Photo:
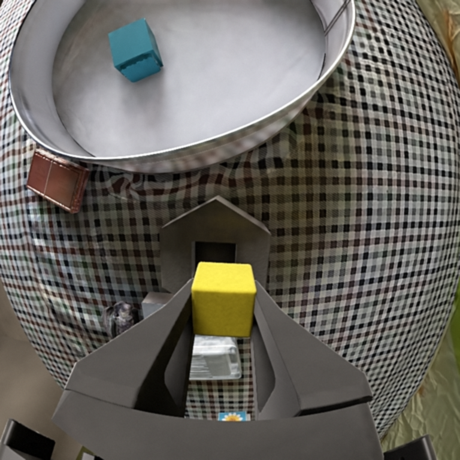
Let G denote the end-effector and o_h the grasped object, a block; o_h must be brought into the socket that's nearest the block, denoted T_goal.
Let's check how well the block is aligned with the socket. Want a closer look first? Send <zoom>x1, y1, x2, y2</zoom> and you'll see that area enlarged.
<zoom>150, 200, 280, 330</zoom>
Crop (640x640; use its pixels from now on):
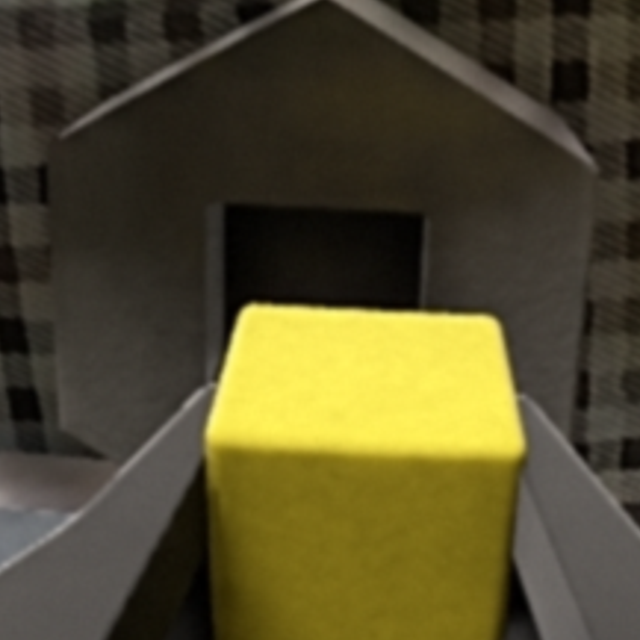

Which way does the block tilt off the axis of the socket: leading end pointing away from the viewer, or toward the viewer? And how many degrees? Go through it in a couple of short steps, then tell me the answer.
Leading end at [365, 418]
20 mm back along its center line: [359, 524]
If it were straight, that would be at [360, 512]
The difference has a component of 11.6 px away from the viewer
At about 8.96 px/mm, that's 11.6 / 8.96 = 1.3 mm
Its back end leans asin(1.3 / 20) = 4° that way, so its leading end points toward the viewer
Answer: 4° toward

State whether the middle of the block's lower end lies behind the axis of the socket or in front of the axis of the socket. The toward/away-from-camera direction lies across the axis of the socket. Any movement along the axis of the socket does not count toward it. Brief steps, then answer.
Leading end at [365, 418], socket at [314, 312]
Gap along the axis ≈ 34.8 mm
Pushed straight in, it lands at [372, 307]
Its miss has a component of 12.4 px toward the viewer
Scale that way ≈ 6.7 px/mm
Offset = 12.4 / 6.7 = 1.9 mm
Answer: In front
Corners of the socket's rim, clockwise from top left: [205, 201], [429, 212], [418, 414], [207, 403]
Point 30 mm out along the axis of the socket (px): [295, 405]
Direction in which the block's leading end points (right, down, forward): [0.01, -0.28, 0.96]
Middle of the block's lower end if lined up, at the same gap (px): [291, 424]
